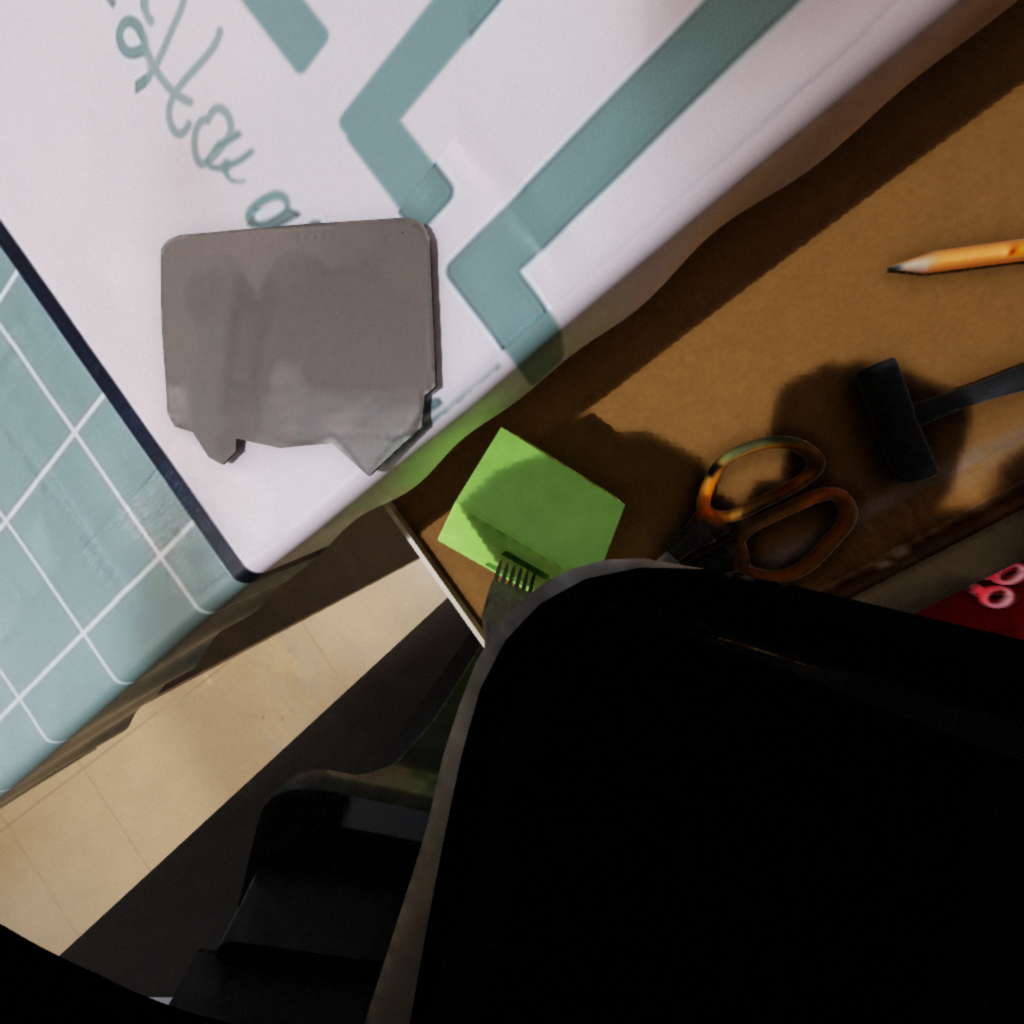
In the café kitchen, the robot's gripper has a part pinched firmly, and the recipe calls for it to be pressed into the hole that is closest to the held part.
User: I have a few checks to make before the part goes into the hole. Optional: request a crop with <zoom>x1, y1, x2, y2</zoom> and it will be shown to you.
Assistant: <zoom>470, 530, 580, 640</zoom>
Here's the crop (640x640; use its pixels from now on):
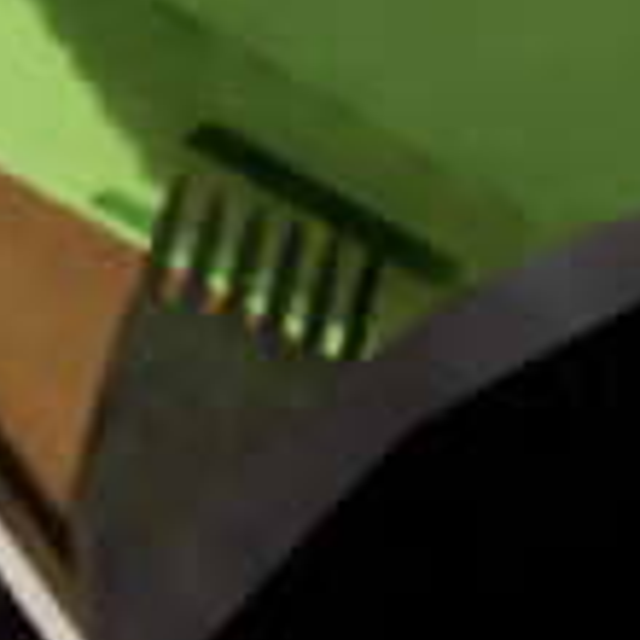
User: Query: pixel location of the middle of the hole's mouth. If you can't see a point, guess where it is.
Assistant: (327, 206)
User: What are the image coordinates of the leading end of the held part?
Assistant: (280, 211)
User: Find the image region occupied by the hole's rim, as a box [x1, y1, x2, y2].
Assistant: [178, 119, 481, 288]
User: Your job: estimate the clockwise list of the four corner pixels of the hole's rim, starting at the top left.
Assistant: (178, 140), (210, 119), (481, 275), (436, 288)
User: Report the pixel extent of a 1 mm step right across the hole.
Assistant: 15.3
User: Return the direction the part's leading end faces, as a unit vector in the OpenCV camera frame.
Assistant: [0.25, -0.90, 0.36]
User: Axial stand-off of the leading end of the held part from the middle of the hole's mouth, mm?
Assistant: 1.5 mm
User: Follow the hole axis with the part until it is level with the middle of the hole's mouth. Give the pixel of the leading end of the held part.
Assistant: (290, 191)
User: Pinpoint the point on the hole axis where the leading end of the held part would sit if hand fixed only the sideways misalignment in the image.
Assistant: (318, 227)
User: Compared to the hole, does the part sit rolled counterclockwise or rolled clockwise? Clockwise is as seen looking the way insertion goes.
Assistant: clockwise
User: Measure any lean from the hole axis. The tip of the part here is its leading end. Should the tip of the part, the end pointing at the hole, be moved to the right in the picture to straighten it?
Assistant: Yes
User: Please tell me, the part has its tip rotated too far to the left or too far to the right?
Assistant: Too far to the left.
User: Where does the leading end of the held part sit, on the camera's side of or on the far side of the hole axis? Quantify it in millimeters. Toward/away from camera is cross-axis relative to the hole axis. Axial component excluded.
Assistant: 0.5 mm to the far side
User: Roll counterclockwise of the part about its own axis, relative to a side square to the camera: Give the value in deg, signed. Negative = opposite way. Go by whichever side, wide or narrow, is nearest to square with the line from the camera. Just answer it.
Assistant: -21
